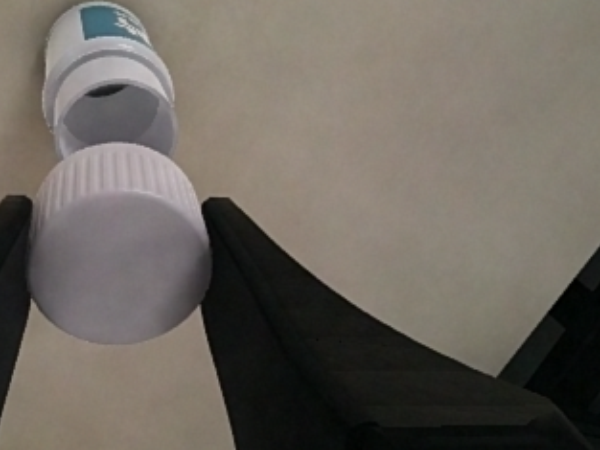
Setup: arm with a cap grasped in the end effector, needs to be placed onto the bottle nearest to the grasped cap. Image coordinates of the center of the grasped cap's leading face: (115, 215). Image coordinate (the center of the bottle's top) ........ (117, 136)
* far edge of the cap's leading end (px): (129, 282)
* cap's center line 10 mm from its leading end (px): (117, 245)
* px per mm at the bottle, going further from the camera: 3.6
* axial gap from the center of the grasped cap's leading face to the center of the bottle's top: 19.6 mm
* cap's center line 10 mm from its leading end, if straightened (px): (120, 245)
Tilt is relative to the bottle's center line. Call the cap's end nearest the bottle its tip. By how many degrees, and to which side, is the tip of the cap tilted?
4° to the right
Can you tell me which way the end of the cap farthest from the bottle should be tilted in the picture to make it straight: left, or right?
Right
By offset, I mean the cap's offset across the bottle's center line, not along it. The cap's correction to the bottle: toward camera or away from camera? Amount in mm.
Toward camera, 8.2 mm.
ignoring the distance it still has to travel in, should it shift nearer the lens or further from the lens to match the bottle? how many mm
nearer the lens, 8.2 mm
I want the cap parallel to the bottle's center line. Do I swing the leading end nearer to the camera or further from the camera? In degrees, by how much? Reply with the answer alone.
1° nearer
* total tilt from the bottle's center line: 4°
